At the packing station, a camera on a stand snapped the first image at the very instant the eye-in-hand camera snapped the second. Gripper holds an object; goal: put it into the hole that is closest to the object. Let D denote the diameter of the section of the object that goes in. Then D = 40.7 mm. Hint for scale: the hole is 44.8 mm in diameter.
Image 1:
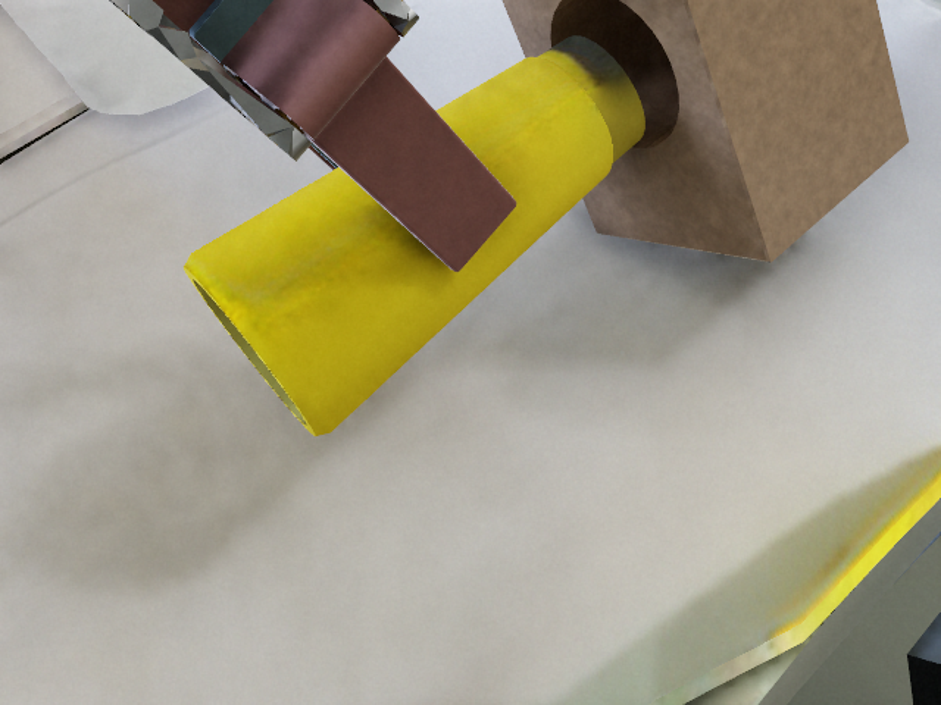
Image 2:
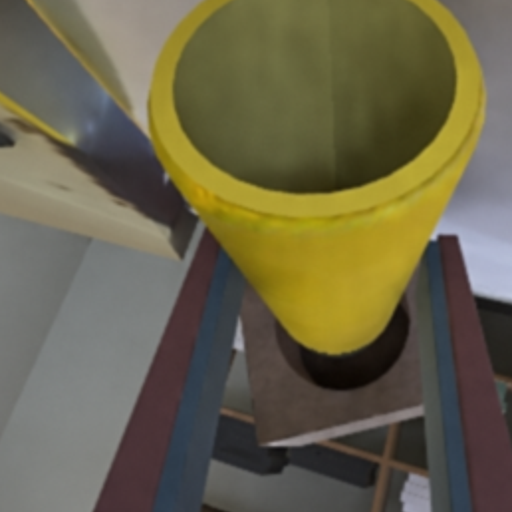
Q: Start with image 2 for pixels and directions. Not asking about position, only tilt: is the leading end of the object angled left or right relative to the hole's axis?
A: Left
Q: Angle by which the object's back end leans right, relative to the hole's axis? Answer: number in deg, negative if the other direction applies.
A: 6
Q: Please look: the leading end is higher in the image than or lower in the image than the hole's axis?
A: Higher
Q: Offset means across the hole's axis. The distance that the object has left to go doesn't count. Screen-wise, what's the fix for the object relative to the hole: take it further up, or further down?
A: Take it further down on the screen.
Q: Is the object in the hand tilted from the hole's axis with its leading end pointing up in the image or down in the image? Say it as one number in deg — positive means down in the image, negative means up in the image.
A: 6
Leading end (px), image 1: (601, 91)
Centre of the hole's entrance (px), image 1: (612, 72)
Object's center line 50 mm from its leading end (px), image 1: (452, 202)
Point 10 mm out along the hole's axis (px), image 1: (585, 91)
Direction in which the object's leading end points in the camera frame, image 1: [0.77, -0.61, 0.21]
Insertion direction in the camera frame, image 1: [0.73, -0.58, 0.36]
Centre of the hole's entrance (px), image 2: (341, 317)
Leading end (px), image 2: (336, 306)
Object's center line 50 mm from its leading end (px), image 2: (330, 241)
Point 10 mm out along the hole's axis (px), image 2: (336, 310)
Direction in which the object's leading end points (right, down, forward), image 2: [0.04, 0.52, 0.85]
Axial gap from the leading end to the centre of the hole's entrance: 5 mm
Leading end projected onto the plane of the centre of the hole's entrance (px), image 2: (338, 310)
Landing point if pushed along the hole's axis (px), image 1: (616, 80)
